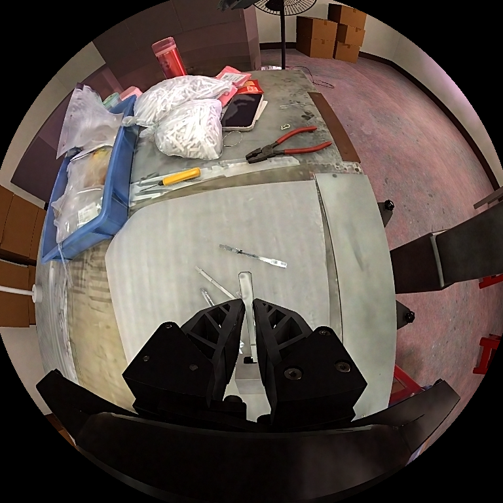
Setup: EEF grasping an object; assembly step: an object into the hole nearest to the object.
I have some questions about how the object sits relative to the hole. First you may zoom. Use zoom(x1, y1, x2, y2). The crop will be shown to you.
zoom(220, 310, 320, 410)
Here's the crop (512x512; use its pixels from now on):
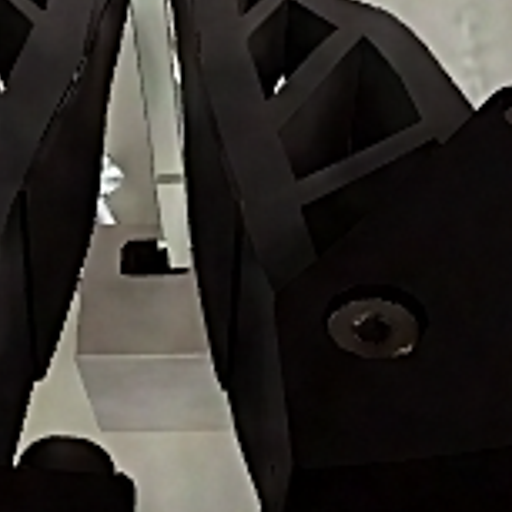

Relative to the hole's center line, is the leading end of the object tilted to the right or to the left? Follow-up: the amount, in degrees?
0°

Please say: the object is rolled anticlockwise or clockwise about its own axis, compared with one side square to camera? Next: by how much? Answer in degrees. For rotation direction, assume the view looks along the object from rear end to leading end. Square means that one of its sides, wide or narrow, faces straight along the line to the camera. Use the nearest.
Hard to tell from this view: probably between 19° clockwise and 10° anticlockwise. I'd look again from closer, or from another side.

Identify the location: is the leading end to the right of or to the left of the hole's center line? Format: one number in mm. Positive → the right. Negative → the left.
+5

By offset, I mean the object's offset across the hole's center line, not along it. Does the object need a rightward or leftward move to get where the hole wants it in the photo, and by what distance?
Leftward, 5 mm

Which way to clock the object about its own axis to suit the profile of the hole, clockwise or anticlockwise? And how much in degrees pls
Hard to tell from this view: probably between 27° clockwise and 2° anticlockwise. I'd look again from closer, or from another side.

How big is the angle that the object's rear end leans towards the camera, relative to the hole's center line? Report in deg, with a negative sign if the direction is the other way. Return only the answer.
+6

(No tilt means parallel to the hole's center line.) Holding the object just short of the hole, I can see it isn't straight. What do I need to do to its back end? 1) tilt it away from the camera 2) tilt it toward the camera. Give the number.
1

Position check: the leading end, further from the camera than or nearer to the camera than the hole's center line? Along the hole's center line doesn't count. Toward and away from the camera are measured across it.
Nearer

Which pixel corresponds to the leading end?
(180, 261)

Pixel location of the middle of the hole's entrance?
(154, 257)

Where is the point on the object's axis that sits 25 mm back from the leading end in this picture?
(171, 194)

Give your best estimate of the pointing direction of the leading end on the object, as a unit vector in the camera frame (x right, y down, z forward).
[0.07, 0.89, 0.46]

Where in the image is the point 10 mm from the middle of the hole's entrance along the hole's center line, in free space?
(149, 228)

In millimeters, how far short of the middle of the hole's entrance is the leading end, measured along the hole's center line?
6 mm

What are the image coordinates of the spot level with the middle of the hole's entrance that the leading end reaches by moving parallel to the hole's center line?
(182, 277)
